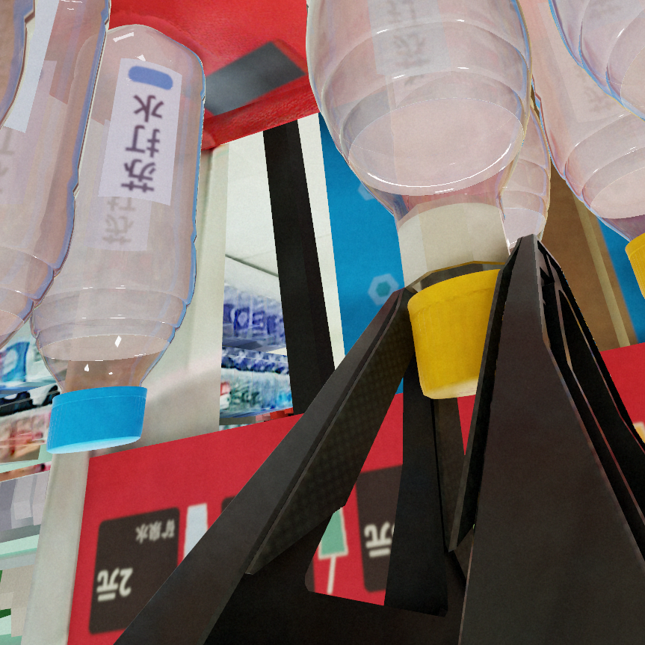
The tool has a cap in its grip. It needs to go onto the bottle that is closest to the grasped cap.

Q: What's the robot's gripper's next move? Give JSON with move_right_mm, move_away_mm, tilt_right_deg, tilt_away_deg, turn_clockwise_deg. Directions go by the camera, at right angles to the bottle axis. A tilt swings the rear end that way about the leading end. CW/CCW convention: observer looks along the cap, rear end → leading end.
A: {"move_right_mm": -3.2, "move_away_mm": 2.6, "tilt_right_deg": 0, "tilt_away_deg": 1, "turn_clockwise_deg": 0}
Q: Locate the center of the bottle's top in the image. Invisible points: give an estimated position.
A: [461, 280]
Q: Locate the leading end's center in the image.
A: [478, 294]
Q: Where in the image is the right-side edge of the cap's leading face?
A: [548, 280]
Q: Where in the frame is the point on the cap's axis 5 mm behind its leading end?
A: [483, 316]
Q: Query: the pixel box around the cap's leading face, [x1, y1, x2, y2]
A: [407, 267, 548, 315]
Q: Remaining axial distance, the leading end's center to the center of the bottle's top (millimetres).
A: 4 mm
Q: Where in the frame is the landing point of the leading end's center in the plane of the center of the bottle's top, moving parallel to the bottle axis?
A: [475, 275]
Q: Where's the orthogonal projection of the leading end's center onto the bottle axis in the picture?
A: [465, 299]
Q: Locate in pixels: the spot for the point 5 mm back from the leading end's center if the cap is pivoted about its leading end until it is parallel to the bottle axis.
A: [483, 316]
